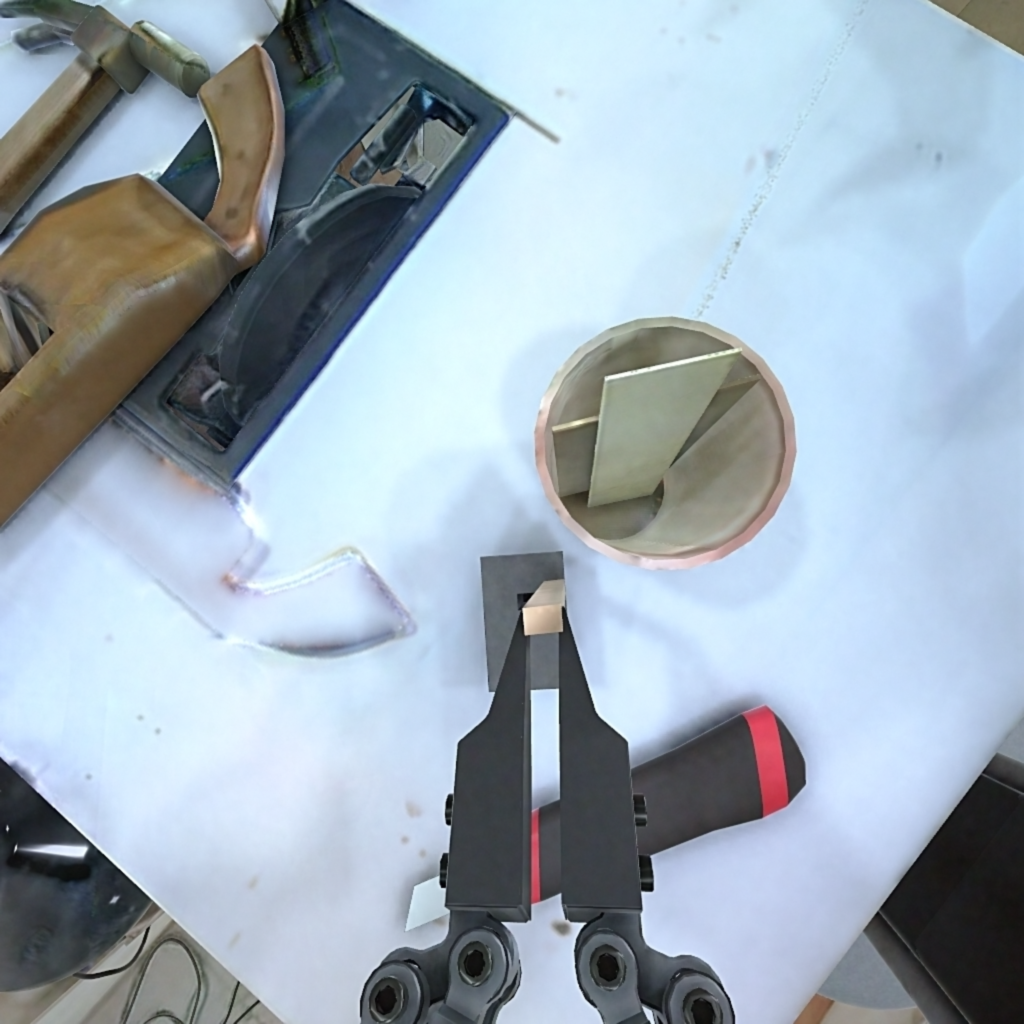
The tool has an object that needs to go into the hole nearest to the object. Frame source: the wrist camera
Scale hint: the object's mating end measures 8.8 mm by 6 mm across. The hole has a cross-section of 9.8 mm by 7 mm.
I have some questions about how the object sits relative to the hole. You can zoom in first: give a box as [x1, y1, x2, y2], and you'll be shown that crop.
[490, 520, 620, 650]
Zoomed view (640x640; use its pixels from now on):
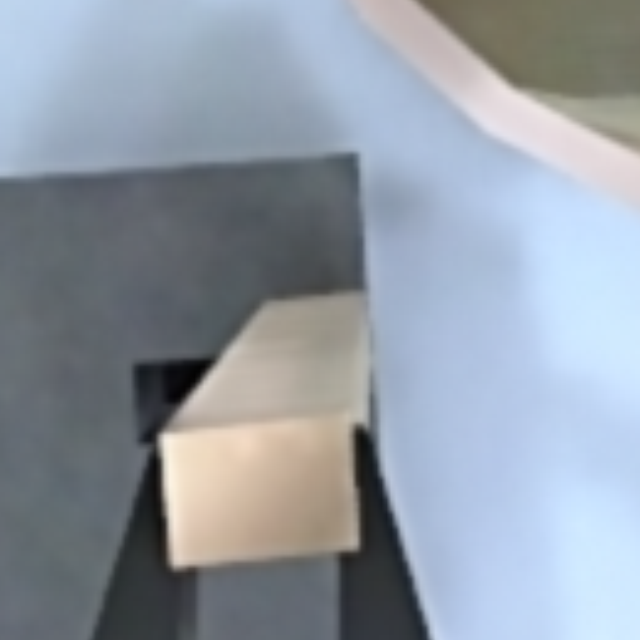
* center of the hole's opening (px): x=190, y=400
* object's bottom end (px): x=318, y=331
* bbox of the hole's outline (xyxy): [131, 355, 250, 445]
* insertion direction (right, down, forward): [0.08, 0.07, 0.99]
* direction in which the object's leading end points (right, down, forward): [0.10, 0.07, 0.99]
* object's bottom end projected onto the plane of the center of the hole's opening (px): x=319, y=329

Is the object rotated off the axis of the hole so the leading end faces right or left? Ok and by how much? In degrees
1 degree right

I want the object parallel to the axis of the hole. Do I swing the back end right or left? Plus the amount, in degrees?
1 degree right

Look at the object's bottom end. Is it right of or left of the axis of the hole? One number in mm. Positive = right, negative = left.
11.0

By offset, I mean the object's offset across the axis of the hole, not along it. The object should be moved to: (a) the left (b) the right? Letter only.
a

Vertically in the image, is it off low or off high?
High

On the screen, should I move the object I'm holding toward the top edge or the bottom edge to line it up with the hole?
bottom

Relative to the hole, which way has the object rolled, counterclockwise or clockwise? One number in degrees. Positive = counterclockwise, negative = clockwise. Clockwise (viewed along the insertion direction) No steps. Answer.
3
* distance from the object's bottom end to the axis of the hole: 12.6 mm
